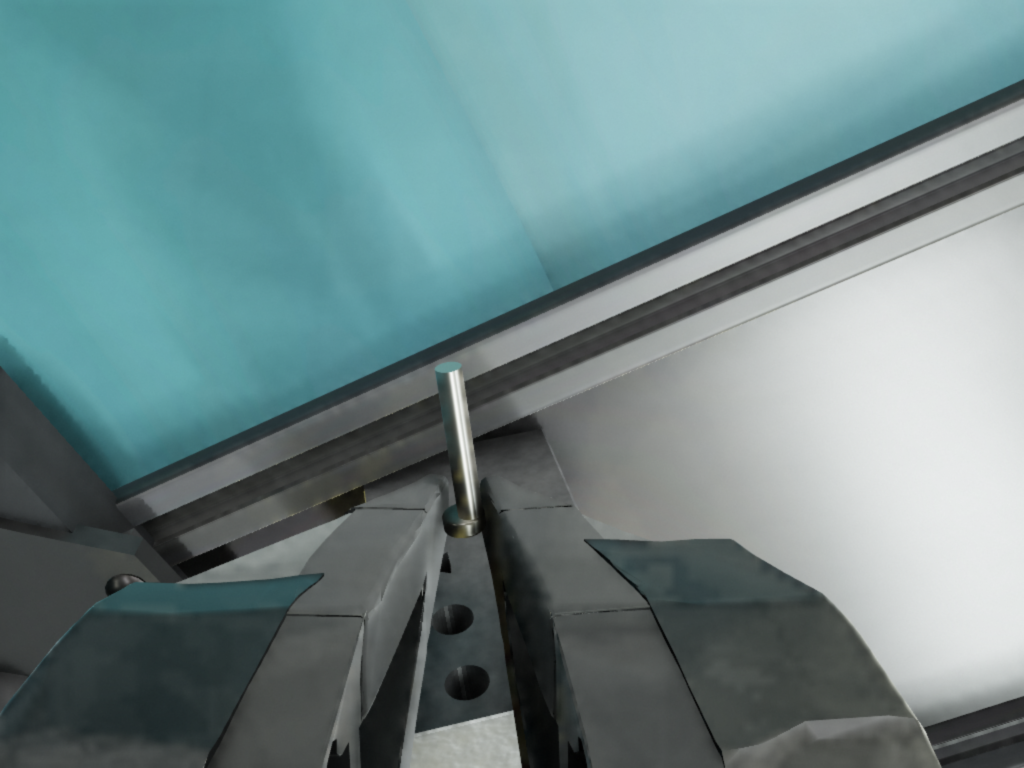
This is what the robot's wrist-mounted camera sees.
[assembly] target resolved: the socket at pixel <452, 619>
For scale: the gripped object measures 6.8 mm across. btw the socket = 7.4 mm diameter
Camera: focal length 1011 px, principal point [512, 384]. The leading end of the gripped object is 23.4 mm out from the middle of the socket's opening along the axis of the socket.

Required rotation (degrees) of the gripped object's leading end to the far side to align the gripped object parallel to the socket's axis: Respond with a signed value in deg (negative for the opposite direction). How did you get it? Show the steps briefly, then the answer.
If it were straight, the gripped object would be seen about 51° from end-on
It's seen about 58° from end-on
Its back end leans 58 - 51 = 7° to the far side, so its leading end points to the near side
Final answer: +7

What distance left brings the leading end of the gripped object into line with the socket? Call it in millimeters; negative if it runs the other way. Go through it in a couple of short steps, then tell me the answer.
Leading end at [465, 528], socket at [452, 619]
Gap along the axis ≈ 23.4 mm
Pushed straight in, it lands at [482, 634]
Its miss has a component of 26.6 px right
Scale that way ≈ 5.79 px/mm
Offset = 26.6 / 5.79 = 4.6 mm
Final answer: +4.6

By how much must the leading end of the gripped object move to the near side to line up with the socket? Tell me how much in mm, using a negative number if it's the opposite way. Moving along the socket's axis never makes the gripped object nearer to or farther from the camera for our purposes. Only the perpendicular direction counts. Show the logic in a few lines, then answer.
Leading end at [465, 528], socket at [452, 619]
Gap along the axis ≈ 23.4 mm
Pushed straight in, it lands at [482, 634]
Its miss has a component of 20.2 px to the near side
Scale that way ≈ 4.11 px/mm
Offset = 20.2 / 4.11 = 4.9 mm
Final answer: -4.9

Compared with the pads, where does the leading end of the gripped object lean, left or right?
Right
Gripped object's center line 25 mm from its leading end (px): [443, 385]
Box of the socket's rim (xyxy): [431, 604, 473, 634]
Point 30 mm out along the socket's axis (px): [428, 482]
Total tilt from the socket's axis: 7°
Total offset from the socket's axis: 6.7 mm
